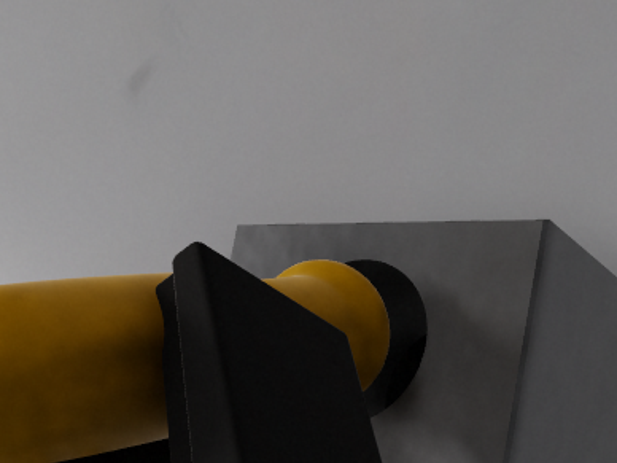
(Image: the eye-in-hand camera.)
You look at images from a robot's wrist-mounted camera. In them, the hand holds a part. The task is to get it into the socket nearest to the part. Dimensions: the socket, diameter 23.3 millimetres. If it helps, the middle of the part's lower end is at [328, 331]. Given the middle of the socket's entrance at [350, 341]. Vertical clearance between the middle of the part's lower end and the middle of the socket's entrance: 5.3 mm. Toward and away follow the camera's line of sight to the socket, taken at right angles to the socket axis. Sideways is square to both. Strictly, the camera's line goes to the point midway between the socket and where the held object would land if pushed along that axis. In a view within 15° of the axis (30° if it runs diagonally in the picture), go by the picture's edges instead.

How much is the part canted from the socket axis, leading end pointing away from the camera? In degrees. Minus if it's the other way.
+13

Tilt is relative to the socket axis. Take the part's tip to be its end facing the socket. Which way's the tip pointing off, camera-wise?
Away from the camera.
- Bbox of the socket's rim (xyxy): [278, 259, 426, 424]
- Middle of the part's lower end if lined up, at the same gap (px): [329, 330]
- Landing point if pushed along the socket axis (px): [348, 342]
